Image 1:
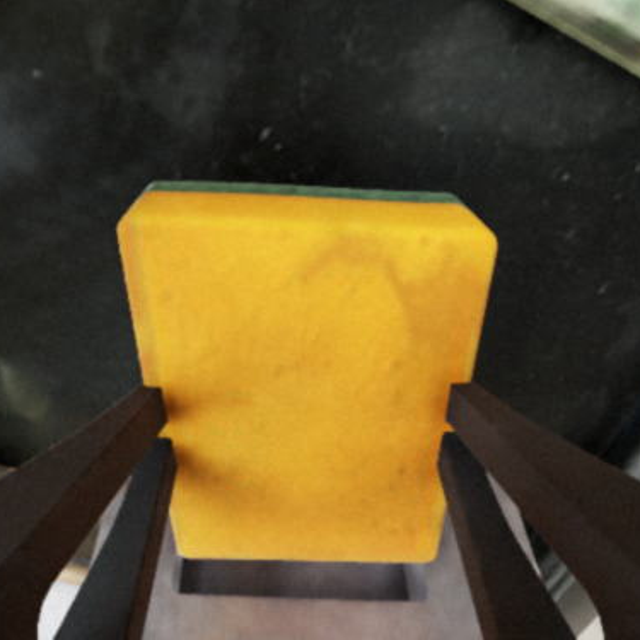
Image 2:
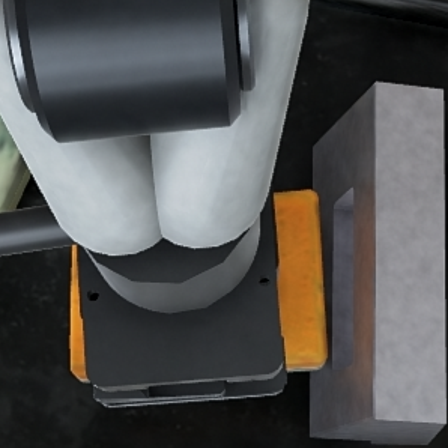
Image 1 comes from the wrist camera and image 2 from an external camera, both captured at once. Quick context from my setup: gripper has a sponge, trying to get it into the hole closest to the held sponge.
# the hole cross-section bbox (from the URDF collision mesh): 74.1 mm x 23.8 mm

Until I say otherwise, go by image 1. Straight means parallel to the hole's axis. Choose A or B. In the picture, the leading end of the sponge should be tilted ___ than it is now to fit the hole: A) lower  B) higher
B

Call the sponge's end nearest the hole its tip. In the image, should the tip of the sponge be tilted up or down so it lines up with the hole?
up

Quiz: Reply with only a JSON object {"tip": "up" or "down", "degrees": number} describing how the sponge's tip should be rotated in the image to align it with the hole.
{"tip": "up", "degrees": 16.0}

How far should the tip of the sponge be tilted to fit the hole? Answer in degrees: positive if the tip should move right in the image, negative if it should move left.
-4.1°

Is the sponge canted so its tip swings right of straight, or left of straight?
Right

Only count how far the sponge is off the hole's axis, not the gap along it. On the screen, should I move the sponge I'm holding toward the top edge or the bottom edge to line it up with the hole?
bottom

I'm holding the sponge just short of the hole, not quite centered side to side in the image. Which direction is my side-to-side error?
Rightward.
